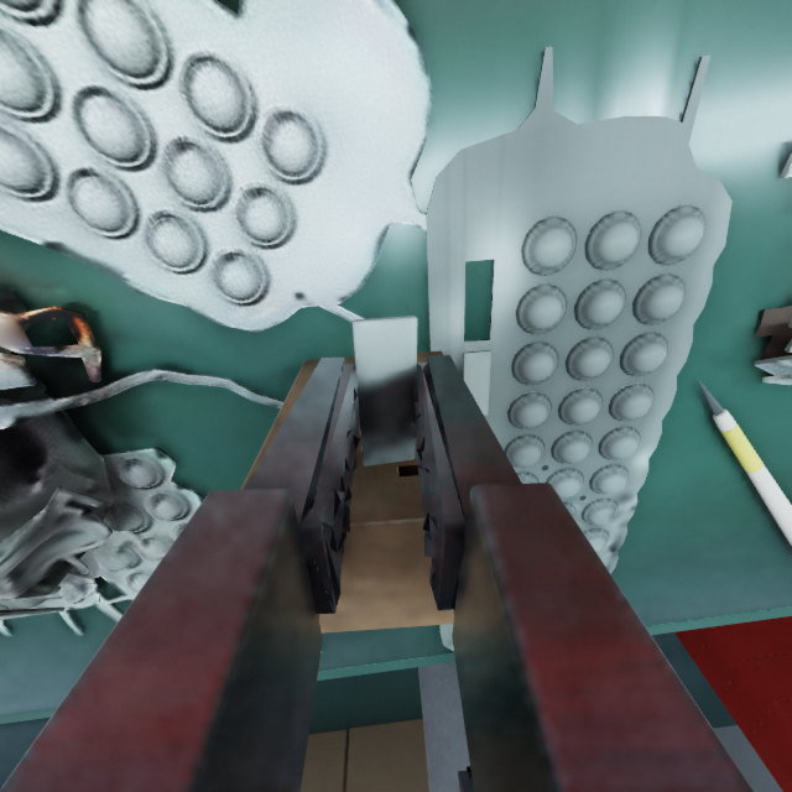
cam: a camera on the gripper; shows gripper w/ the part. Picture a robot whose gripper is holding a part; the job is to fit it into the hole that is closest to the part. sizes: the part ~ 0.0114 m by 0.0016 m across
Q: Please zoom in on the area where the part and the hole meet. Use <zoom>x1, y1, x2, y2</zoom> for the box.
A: <zoom>220, 250, 520, 550</zoom>
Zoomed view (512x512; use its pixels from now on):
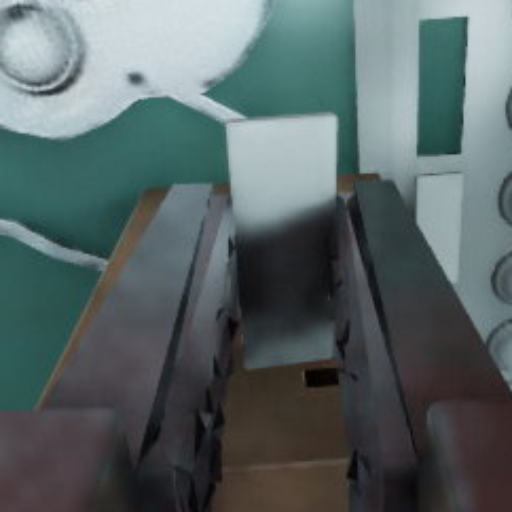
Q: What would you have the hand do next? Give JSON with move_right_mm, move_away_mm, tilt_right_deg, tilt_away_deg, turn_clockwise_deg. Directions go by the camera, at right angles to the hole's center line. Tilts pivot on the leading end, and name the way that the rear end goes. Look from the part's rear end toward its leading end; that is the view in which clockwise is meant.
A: {"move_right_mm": 8.2, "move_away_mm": 3.5, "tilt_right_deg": -3, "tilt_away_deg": 1, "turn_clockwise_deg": 9}
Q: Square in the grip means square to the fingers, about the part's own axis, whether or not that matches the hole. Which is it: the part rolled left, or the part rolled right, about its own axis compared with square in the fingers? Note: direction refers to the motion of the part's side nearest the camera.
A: right
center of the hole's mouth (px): (351, 375)
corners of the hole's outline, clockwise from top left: (301, 370), (398, 363), (402, 380), (302, 388)
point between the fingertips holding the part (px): (284, 248)
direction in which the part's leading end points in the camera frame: [0.01, 0.87, 0.50]
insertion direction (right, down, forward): [0.07, 0.88, 0.48]
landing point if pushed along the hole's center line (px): (292, 396)
